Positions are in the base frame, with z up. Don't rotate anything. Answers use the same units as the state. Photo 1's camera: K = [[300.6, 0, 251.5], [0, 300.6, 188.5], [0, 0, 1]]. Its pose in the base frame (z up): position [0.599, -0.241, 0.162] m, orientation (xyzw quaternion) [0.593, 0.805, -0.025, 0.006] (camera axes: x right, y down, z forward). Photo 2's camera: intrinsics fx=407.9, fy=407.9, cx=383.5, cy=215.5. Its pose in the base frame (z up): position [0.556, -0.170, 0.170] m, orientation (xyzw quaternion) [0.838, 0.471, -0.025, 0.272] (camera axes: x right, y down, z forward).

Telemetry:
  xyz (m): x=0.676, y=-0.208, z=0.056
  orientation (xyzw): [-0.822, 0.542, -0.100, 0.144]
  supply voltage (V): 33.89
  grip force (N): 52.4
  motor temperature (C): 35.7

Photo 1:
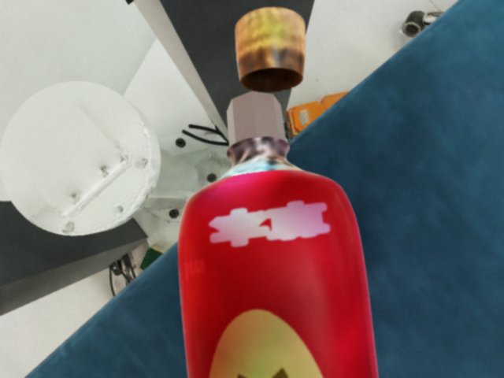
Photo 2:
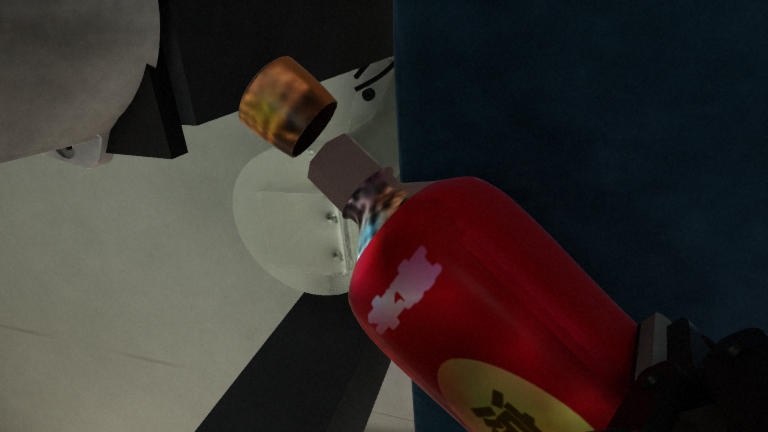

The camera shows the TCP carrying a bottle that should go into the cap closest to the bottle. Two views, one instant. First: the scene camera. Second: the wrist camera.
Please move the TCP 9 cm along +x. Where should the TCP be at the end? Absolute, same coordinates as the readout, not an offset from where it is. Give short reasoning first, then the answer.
Now at x=0.676, y=-0.208, z=0.056
Move by x=0.090, y=0.000, z=0.000
x: 0.676 + 0.090 = 0.766
y: -0.208 + 0.000 = -0.208
z: 0.056 + 0.000 = 0.056
=> x=0.766, y=-0.208, z=0.056
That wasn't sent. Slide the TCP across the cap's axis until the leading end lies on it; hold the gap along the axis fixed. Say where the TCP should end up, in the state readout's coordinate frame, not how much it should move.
x=0.673, y=-0.200, z=0.061
